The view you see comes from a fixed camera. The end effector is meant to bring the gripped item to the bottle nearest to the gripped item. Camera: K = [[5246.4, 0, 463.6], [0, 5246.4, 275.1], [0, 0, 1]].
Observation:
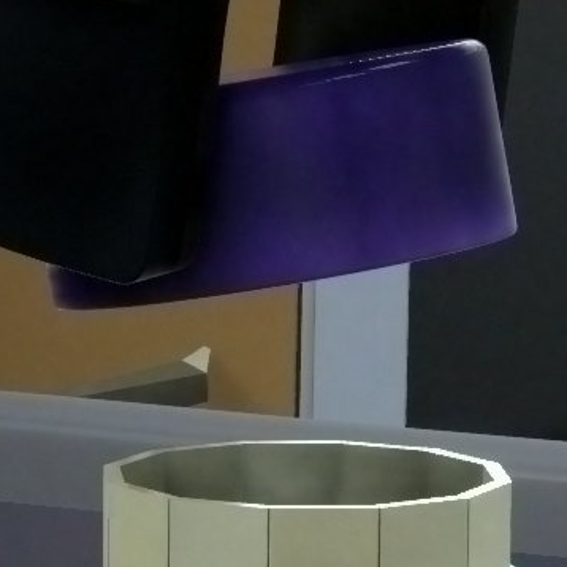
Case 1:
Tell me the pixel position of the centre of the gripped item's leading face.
(287, 271)
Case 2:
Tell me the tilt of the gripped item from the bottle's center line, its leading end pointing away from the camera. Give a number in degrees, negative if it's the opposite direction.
-4.2
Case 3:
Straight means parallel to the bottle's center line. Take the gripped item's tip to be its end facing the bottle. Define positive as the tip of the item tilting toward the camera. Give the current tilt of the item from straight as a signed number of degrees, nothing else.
4.2
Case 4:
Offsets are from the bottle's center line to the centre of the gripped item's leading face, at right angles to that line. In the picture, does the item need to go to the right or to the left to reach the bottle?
It needs to go to the right.
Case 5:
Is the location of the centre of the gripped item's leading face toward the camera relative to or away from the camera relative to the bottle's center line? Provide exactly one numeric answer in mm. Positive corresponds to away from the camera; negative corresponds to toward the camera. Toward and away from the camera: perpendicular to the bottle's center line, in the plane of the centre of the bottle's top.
0.8
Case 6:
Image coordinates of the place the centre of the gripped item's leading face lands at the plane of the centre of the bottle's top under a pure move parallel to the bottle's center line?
(284, 470)
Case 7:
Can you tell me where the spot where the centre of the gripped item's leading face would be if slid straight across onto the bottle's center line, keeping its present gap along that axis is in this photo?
(308, 273)
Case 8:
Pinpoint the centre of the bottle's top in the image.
(305, 472)
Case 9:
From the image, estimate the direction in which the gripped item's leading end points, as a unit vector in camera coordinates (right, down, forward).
[0.17, 0.98, 0.06]
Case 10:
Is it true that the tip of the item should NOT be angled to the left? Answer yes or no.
no
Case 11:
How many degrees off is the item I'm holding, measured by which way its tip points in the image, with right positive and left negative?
10.6°
